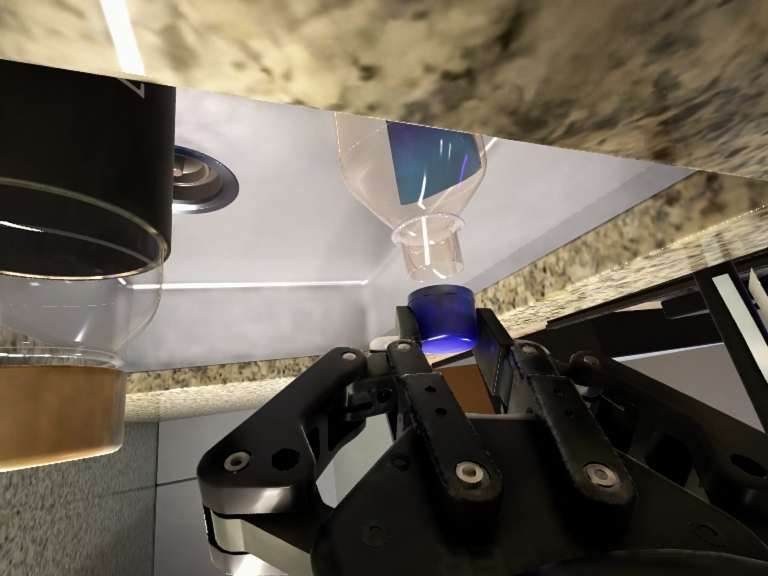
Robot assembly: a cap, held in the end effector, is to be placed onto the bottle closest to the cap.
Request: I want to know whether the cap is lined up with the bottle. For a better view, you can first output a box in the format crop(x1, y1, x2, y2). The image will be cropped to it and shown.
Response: crop(370, 220, 520, 370)
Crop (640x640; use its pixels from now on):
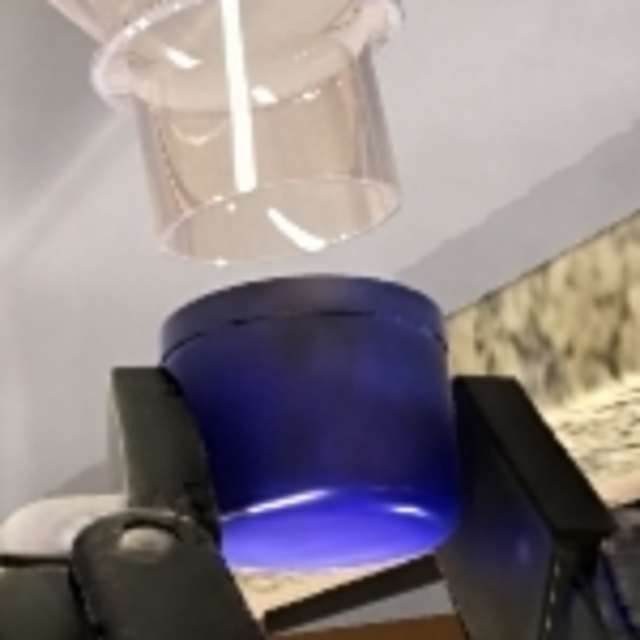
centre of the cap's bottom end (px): (299, 330)
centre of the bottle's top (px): (279, 223)
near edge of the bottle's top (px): (271, 181)
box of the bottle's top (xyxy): [156, 174, 400, 264]
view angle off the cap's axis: 69°
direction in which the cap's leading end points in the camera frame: [-0.01, -0.92, 0.40]
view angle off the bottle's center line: 72°
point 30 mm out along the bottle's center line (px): (335, 514)

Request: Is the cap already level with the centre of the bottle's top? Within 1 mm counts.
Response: no
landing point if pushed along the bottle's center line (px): (285, 259)
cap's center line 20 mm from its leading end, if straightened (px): (334, 513)
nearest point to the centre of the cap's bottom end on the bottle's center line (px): (293, 299)

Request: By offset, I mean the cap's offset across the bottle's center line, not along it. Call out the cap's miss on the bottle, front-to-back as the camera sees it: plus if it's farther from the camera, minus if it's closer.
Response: +13 mm

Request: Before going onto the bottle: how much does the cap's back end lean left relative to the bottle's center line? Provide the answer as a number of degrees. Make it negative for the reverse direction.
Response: 6

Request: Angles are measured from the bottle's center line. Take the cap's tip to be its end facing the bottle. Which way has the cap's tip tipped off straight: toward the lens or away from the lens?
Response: Away from the lens, by 7°.

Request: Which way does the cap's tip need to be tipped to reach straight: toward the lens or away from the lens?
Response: Toward the lens, by 7°.
